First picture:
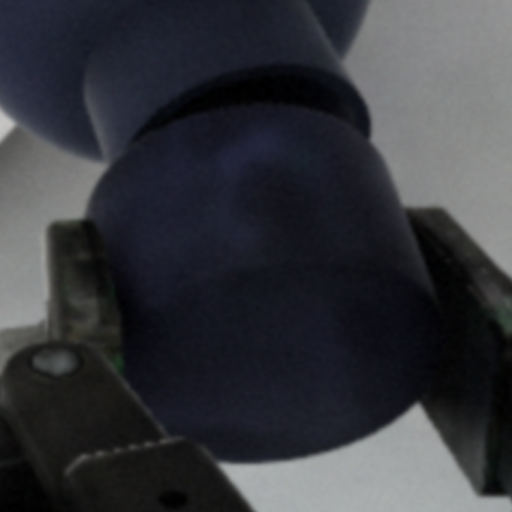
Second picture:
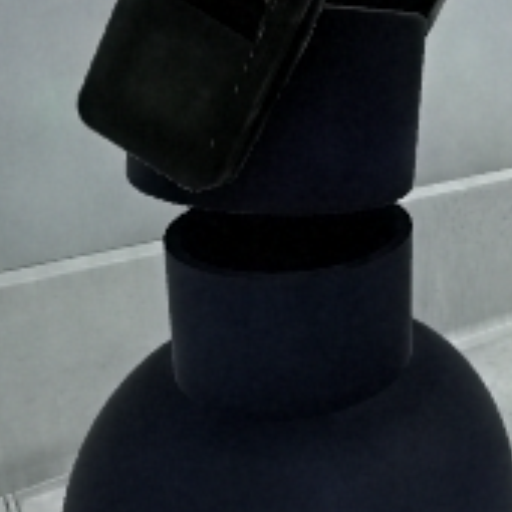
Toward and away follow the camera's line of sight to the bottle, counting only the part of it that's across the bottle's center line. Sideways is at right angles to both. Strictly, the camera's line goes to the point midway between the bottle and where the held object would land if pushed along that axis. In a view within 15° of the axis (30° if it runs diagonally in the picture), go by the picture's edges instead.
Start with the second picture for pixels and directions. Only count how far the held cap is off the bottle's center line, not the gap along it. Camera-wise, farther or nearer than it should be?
Farther
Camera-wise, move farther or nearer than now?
Nearer
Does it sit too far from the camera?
Yes.
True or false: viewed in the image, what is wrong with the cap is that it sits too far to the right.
False
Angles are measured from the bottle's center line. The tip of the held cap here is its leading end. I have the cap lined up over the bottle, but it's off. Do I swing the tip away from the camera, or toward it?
Away from the camera.
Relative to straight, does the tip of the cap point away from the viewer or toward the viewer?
toward
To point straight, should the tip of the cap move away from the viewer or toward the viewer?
away
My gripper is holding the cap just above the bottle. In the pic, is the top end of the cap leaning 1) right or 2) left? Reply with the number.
1
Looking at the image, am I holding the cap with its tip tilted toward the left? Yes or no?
Yes
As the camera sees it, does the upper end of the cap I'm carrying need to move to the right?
No
